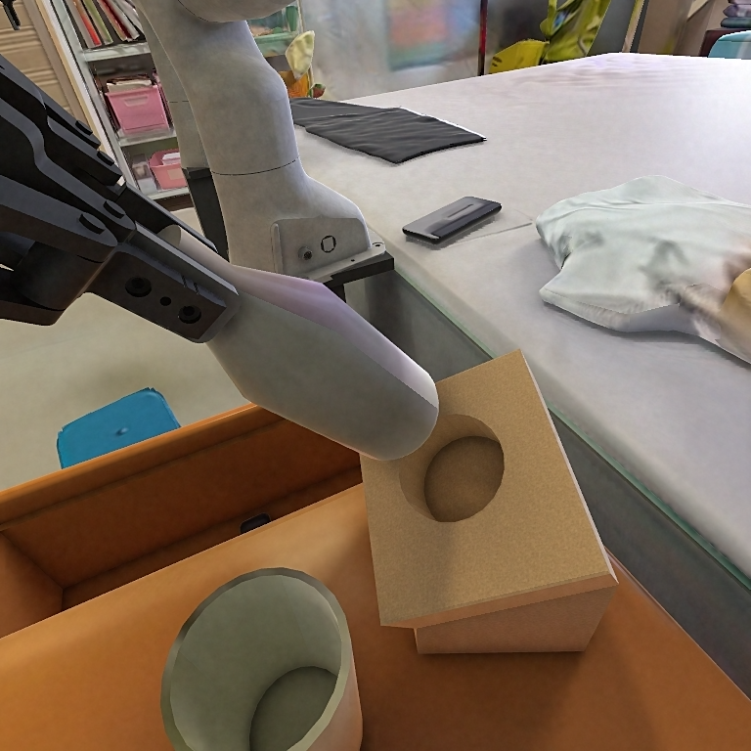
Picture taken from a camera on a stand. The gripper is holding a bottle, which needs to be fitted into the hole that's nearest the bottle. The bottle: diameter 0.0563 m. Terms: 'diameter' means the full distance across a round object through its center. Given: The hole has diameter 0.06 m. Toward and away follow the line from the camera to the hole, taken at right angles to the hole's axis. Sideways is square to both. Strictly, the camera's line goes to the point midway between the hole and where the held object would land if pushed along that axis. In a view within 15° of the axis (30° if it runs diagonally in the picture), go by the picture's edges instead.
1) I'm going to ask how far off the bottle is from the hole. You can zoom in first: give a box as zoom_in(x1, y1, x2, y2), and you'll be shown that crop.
zoom_in(230, 160, 690, 620)
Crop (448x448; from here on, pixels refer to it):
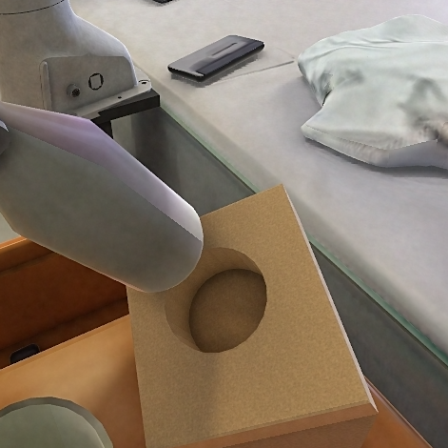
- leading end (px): [163, 247]
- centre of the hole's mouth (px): [213, 297]
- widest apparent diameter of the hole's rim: 109 px
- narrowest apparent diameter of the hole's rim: 99 px
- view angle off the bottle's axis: 37.6°
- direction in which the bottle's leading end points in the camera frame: [0.55, 0.39, 0.74]
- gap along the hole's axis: 20.0 mm
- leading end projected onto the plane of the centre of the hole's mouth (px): [178, 260]
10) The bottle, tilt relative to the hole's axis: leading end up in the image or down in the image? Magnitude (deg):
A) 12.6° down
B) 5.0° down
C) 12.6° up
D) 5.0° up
D
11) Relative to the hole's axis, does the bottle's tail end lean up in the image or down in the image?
down
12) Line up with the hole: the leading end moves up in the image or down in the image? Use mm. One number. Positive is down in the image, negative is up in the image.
3.2
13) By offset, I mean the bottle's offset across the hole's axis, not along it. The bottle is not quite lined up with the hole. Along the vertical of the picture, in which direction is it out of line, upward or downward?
Upward
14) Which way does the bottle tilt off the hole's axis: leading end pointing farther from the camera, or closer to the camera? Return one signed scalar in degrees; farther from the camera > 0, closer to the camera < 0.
-1.4
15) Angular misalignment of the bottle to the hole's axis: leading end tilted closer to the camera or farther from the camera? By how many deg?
closer, 1.4°
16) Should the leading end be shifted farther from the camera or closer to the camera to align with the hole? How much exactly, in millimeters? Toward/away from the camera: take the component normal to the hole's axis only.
closer, 33.5 mm
